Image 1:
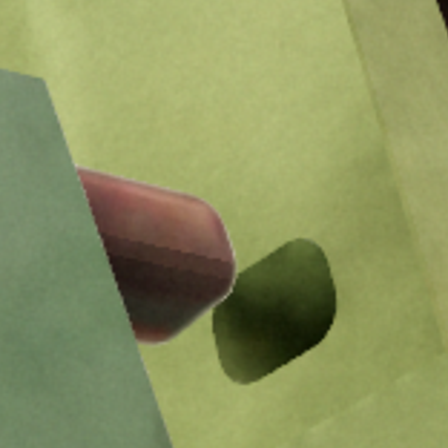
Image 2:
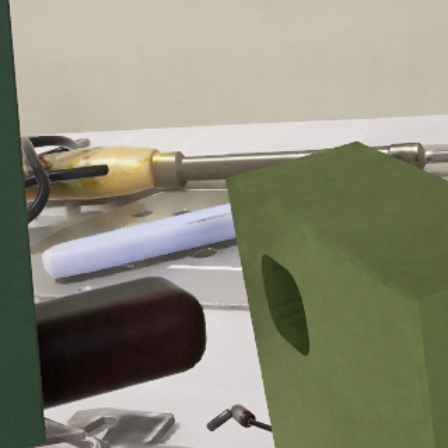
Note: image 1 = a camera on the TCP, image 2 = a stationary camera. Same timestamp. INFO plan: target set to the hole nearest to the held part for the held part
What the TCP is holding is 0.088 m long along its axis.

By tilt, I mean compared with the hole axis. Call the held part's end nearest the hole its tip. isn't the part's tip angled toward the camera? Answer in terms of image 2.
no
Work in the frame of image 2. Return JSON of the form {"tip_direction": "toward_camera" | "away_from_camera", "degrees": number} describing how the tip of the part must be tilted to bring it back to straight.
{"tip_direction": "toward_camera", "degrees": 9}
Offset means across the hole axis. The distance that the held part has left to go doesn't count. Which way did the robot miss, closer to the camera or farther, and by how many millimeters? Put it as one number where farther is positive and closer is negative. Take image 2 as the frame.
+1 mm
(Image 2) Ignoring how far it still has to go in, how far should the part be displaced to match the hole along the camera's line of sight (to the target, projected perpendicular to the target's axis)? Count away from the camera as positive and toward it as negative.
-1 mm
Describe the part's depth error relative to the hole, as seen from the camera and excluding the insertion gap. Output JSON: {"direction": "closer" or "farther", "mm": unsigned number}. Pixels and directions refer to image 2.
{"direction": "farther", "mm": 1}
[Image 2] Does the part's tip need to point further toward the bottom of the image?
No
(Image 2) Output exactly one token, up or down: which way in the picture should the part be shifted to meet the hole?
down
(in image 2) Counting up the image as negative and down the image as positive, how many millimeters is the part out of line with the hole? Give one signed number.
-2 mm
